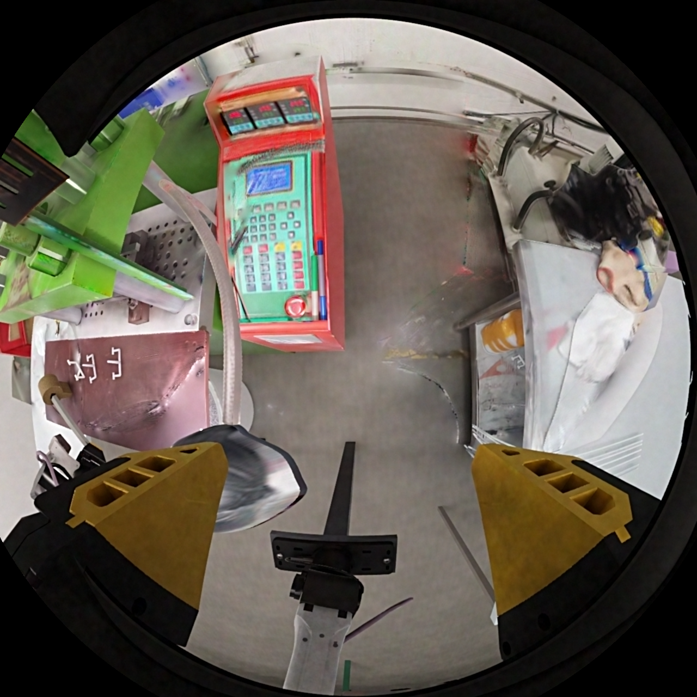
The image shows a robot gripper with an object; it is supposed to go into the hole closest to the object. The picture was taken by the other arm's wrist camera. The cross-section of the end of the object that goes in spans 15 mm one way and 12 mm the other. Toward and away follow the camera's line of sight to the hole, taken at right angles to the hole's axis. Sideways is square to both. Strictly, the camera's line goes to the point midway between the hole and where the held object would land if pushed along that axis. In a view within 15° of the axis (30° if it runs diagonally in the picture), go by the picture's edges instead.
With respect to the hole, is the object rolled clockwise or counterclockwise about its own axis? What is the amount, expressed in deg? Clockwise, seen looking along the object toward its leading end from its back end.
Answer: Unclear from this view: somewhere between 32° clockwise and 26° counterclockwise. I'd look again from closer, or from another side.

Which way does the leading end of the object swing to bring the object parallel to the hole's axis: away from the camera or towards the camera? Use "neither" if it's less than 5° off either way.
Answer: away

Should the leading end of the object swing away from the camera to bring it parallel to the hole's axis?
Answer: yes

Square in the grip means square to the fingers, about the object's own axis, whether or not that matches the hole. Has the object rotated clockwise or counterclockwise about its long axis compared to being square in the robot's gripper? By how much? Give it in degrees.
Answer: Hard to tell from this view: probably between 10° clockwise and 48° counterclockwise. A closer look or another angle would help.

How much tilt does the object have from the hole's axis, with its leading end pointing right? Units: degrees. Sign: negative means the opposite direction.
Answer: -9

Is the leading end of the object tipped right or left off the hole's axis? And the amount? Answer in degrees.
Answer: left, 9°

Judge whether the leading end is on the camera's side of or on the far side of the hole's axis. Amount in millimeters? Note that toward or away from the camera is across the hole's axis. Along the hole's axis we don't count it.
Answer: Hard to tell from this view: somewhere between 14.0 mm to the camera's side and 2.0 mm to the far side. A closer look or another angle would help.
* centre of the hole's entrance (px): (52, 395)
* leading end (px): (53, 397)
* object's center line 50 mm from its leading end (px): (63, 413)
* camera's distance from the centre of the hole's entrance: 78.5 cm

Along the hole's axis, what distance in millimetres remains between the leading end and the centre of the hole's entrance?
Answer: Hard to tell at this size: about 0 to 38 mm. A closer look would help.
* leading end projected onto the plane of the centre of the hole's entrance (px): (52, 395)
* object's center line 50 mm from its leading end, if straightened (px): (60, 413)
